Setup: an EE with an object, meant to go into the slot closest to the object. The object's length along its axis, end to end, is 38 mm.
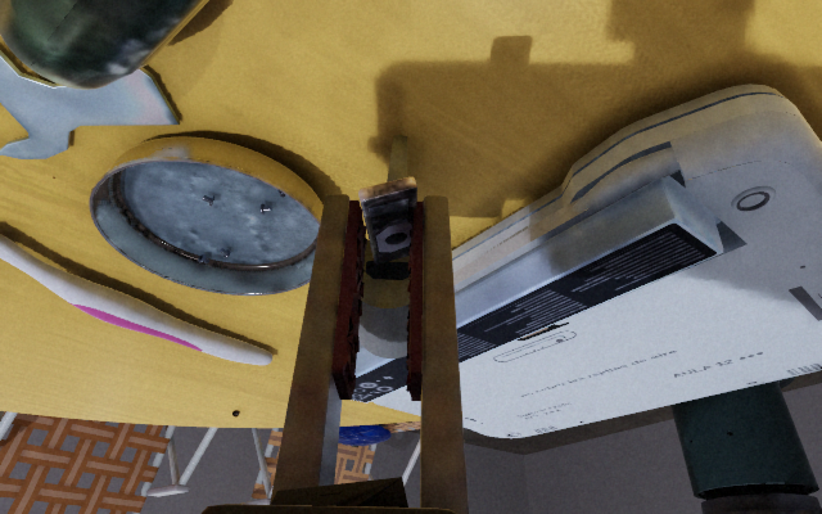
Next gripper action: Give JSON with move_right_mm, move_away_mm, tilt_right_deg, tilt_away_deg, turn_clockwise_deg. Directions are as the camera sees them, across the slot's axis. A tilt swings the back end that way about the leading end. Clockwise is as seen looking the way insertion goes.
{"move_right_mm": -1.6, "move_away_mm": 0.2, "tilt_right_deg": 1, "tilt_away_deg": 13, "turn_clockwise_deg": 0}
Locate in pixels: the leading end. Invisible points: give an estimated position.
(394, 255)
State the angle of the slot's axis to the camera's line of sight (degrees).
32
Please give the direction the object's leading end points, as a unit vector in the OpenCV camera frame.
[0.00, 0.35, 0.94]
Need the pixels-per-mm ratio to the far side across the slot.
3.0
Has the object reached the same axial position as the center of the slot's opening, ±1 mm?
No
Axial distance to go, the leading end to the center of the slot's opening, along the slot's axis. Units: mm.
7.5 mm
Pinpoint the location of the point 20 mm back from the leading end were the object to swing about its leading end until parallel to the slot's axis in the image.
(392, 208)
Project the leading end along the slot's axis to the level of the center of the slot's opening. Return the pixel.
(394, 270)
